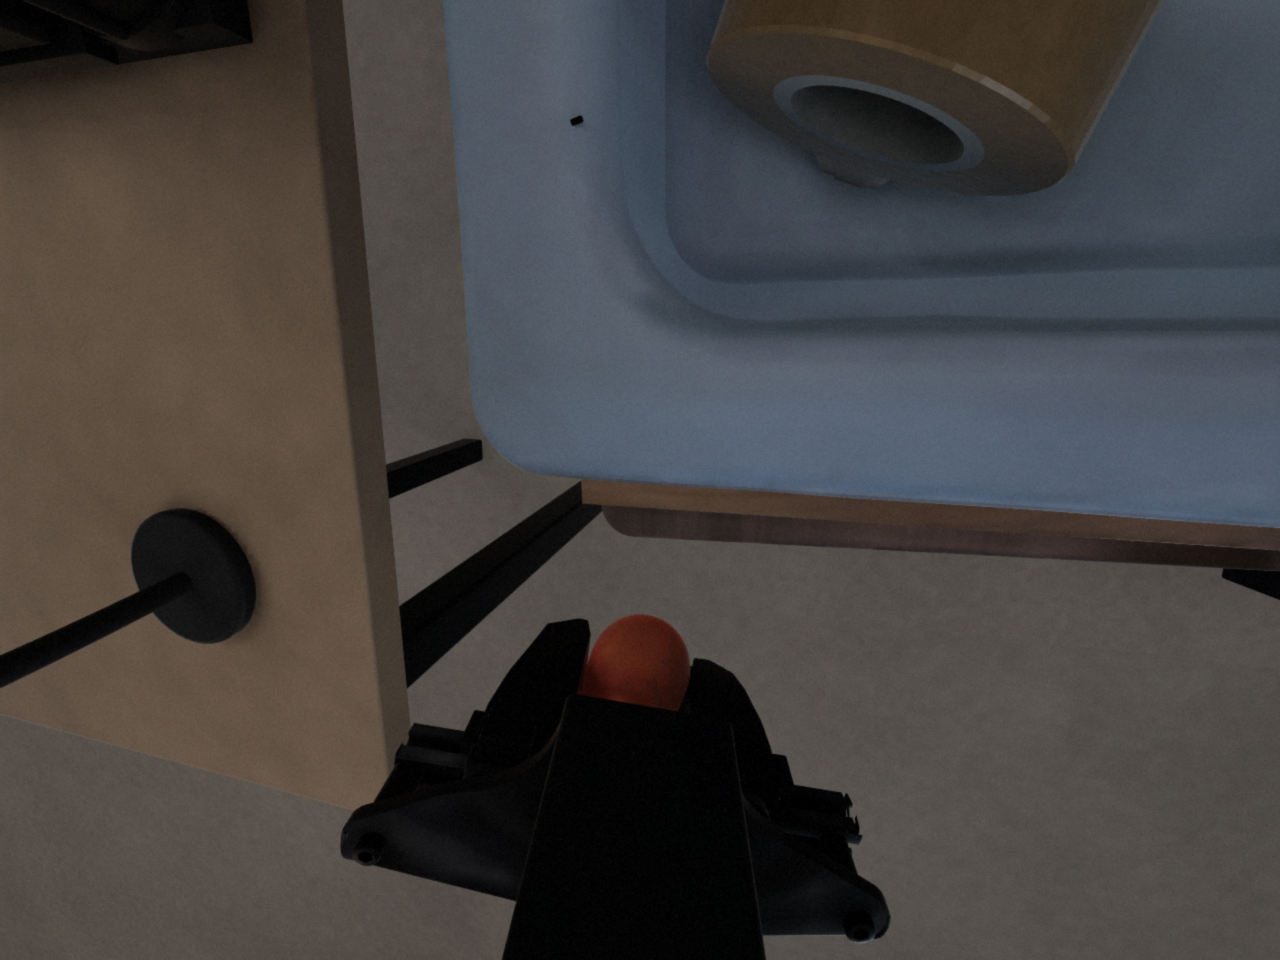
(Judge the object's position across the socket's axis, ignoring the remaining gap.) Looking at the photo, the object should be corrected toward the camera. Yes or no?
Yes
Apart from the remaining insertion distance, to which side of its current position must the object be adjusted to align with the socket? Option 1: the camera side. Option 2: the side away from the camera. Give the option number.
1
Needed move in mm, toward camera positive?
12 mm
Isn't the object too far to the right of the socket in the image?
No
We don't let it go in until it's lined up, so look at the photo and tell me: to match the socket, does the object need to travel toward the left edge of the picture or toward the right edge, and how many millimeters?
Toward the right edge, 1 mm
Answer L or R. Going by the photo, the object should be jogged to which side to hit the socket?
R
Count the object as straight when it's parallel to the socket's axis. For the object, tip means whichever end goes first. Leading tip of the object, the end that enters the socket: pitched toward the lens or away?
Toward the lens
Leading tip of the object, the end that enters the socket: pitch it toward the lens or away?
Away
